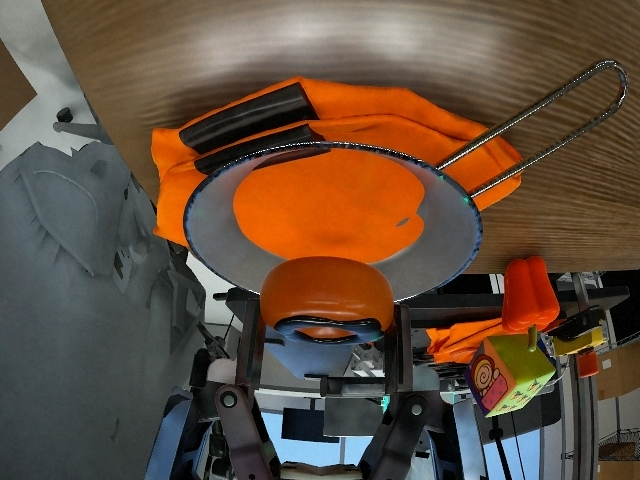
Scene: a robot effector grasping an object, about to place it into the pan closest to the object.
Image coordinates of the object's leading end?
(328, 280)
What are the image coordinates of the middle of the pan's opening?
(331, 260)
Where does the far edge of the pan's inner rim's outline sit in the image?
(329, 306)
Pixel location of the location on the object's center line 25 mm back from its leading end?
(325, 333)
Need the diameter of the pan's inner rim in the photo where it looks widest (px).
287 px
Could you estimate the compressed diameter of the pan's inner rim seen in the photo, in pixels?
157 px
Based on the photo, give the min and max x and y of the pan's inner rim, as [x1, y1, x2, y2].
[190, 149, 477, 306]
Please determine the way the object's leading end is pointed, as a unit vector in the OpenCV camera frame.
[0.05, -0.86, 0.51]
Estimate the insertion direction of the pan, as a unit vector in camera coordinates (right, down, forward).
[0.06, -0.85, 0.53]
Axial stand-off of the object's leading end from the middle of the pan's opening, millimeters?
7.5 mm
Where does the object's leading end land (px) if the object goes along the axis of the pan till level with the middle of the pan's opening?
(329, 266)
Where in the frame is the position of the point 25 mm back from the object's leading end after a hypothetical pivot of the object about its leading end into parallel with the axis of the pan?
(325, 332)
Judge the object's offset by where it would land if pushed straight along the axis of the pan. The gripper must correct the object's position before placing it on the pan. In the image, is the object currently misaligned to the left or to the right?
To the left
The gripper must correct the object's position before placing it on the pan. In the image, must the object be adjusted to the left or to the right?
To the right
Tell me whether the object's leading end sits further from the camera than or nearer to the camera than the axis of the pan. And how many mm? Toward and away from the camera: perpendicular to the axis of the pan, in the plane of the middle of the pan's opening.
Further, 6.7 mm
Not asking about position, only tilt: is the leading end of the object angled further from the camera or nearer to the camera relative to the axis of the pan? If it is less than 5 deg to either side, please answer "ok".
ok
